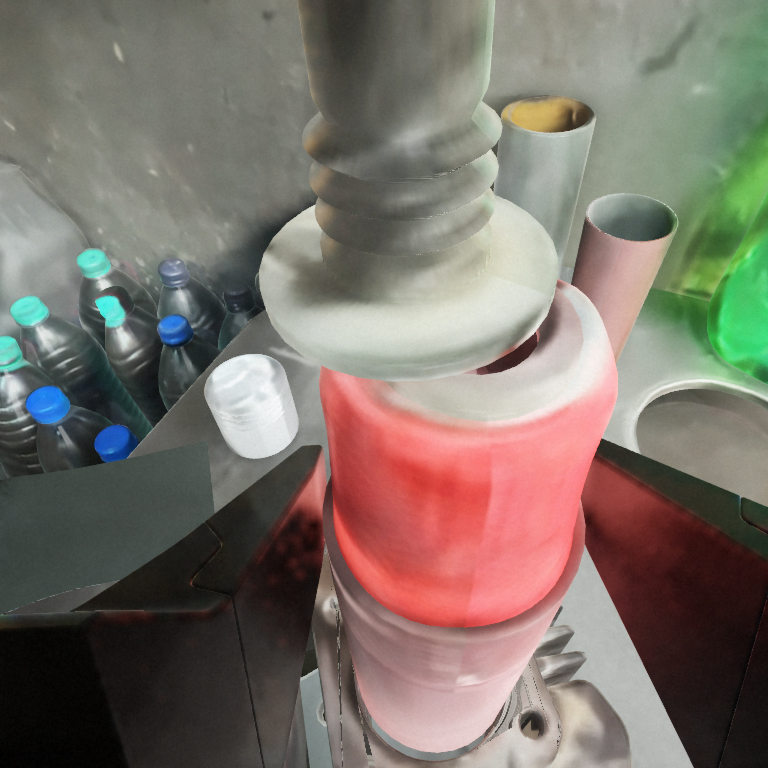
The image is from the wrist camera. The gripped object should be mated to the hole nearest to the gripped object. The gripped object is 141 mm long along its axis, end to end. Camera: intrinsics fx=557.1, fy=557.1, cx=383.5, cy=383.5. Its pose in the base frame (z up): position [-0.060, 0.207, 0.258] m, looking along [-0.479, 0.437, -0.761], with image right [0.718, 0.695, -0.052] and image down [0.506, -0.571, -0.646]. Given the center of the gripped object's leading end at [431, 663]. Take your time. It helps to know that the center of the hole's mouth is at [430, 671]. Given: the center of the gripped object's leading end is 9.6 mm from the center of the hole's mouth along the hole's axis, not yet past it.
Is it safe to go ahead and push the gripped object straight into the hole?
Yes. It's lined up and straight, so guide it straight in.
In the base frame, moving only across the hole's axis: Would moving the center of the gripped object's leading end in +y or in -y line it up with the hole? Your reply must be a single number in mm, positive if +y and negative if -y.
-0.1
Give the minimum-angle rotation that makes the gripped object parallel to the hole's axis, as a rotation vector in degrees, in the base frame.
[2, 0, 0]
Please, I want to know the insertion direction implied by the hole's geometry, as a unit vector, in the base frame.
[0.00, 0.00, -1.00]
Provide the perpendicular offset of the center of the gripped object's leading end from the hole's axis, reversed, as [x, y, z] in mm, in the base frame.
[-0.2, -0.1, 0.0]
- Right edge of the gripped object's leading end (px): [506, 663]
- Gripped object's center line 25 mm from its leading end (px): [434, 636]
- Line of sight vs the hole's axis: 13.0°
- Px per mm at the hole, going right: 3.1
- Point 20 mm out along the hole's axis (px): [431, 654]
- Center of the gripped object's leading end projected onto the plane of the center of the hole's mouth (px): [431, 671]
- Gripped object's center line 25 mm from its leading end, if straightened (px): [432, 639]
